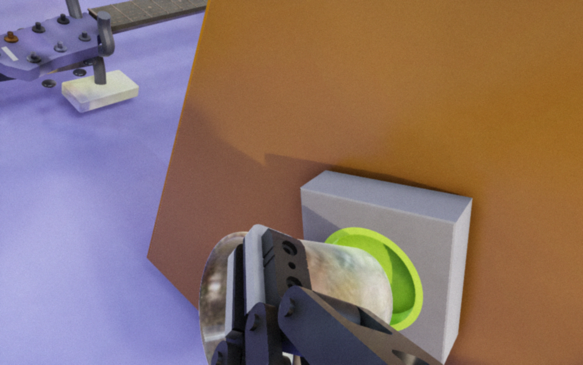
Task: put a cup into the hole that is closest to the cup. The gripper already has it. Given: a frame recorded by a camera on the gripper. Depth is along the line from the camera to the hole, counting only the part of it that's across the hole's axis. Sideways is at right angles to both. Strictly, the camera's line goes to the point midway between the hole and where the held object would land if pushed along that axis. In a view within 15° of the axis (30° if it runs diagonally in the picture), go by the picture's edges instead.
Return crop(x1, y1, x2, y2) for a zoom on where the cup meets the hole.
crop(270, 165, 470, 365)
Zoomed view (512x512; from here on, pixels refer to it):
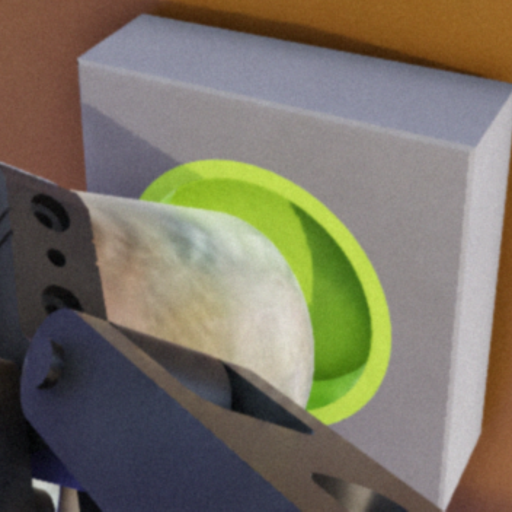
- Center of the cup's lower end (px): [221, 335]
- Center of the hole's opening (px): [249, 297]
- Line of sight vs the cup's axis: 42°
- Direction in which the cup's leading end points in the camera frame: [0.75, 0.01, 0.66]
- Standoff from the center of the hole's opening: 1.5 cm
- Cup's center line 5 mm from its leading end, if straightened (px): [210, 349]
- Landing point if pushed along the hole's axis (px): [253, 296]

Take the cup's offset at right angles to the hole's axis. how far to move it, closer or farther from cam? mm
farther, 1 mm

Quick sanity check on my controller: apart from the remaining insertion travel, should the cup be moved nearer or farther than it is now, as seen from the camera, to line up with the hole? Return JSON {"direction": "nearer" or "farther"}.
{"direction": "farther"}

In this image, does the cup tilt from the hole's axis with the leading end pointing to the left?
No

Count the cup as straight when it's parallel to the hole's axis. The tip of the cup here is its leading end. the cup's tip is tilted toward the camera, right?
no
